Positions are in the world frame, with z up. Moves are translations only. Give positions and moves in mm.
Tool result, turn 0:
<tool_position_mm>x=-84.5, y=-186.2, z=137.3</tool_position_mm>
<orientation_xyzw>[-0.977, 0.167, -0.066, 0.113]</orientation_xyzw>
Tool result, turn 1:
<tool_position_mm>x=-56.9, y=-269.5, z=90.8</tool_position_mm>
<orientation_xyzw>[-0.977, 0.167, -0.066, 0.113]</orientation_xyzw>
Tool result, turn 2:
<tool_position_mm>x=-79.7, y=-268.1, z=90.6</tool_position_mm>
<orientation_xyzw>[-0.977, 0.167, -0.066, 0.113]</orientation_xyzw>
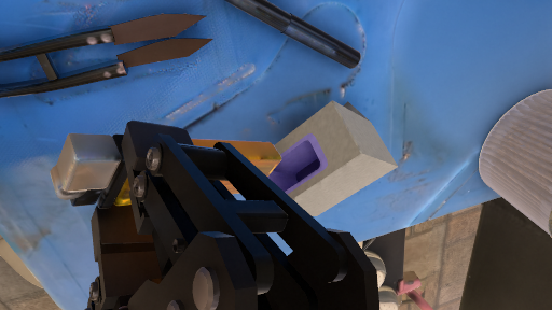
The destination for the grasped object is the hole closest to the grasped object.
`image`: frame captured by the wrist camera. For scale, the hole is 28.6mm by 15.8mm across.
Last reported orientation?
[-0.977, 0.167, -0.066, 0.113]
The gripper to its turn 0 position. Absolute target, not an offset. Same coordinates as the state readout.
x=-84.5, y=-186.2, z=137.3
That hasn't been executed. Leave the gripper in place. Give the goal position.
x=-79.7, y=-268.1, z=90.6
